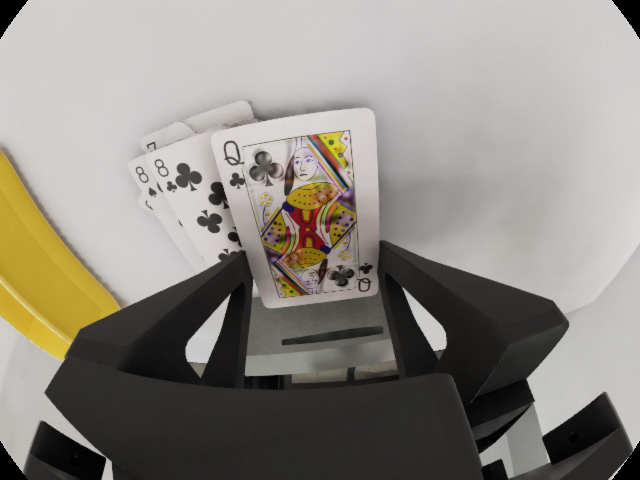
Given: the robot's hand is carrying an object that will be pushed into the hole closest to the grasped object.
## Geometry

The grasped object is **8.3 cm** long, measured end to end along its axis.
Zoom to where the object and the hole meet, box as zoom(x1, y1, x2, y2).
zoom(180, 100, 520, 440)
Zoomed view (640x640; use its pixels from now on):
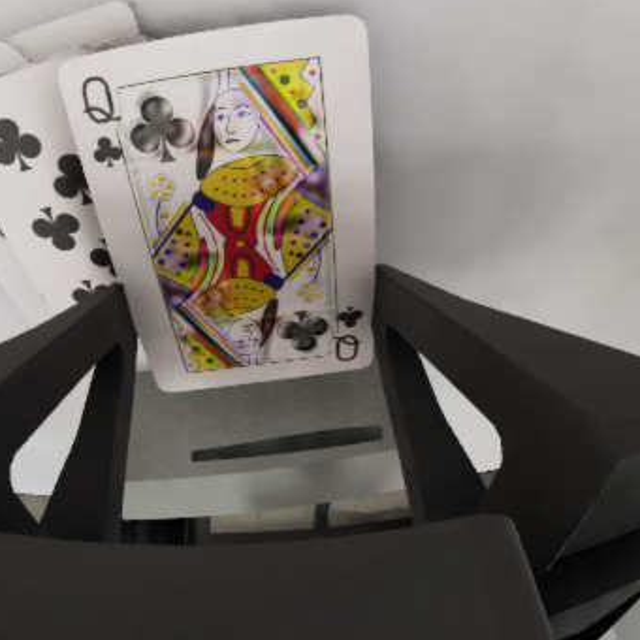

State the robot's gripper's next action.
Swing the object's back end 4.1 deg to the left and 8.7 deg toward the viewer, pivoting on its leading end. Move the object 2 mm toward the viewer. Then slide it straight in.

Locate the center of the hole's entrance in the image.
[286, 444]

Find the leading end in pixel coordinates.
[265, 381]

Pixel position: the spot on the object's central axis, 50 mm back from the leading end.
[233, 205]

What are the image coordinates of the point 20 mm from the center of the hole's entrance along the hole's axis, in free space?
[276, 414]

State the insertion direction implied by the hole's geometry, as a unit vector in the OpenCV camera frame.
[0.16, 0.71, 0.68]

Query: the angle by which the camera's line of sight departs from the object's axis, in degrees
42.3 deg

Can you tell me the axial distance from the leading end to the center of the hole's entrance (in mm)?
34 mm

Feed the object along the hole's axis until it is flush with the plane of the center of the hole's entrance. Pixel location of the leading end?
[283, 438]
